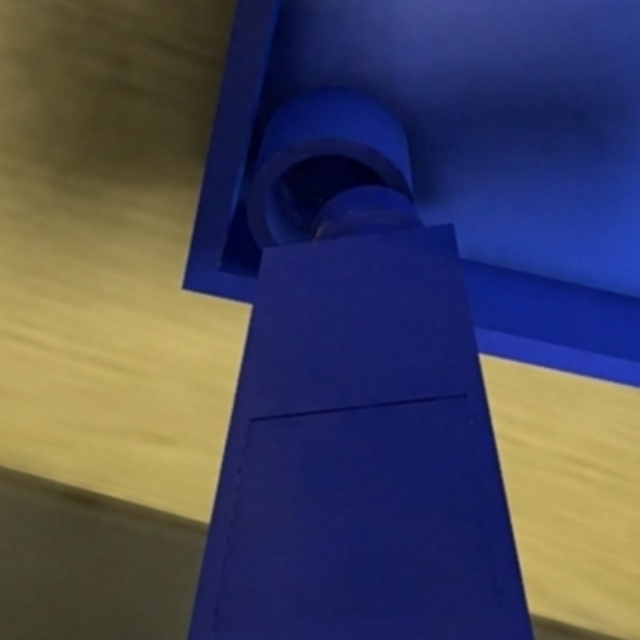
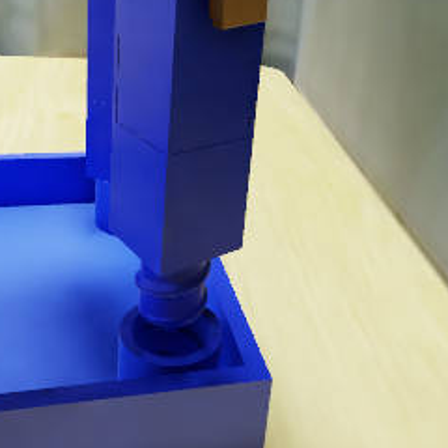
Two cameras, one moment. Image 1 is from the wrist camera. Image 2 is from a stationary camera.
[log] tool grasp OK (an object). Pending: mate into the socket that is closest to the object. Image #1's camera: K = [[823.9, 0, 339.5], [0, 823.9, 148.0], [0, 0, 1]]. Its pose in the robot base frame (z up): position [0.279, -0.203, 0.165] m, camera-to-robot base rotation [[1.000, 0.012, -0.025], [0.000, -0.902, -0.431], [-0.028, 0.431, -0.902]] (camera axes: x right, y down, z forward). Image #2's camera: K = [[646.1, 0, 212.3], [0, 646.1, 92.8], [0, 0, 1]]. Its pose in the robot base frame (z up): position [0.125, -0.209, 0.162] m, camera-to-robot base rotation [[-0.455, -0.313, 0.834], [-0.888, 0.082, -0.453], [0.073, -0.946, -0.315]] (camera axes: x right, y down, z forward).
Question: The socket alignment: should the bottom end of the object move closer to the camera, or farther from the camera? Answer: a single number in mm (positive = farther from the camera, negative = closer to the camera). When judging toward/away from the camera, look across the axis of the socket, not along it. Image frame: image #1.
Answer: -2.6
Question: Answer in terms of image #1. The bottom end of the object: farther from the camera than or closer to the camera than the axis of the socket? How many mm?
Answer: Farther, 2.6 mm
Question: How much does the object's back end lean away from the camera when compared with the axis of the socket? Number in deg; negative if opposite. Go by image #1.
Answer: 0
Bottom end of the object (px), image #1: (369, 230)
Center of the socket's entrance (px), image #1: (330, 213)
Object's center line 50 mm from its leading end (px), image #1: (373, 428)
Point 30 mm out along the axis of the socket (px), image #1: (323, 310)
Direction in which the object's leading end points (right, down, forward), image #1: [0.02, -0.44, 0.90]
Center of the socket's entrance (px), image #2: (171, 329)
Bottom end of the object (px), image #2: (170, 308)
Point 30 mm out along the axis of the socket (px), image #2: (176, 243)
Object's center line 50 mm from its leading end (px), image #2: (179, 164)
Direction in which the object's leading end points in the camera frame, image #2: [-0.08, 0.95, 0.31]
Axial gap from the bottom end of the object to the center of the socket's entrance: 1.5 mm
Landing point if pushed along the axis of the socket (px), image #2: (169, 312)
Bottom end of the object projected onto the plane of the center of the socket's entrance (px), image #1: (369, 226)
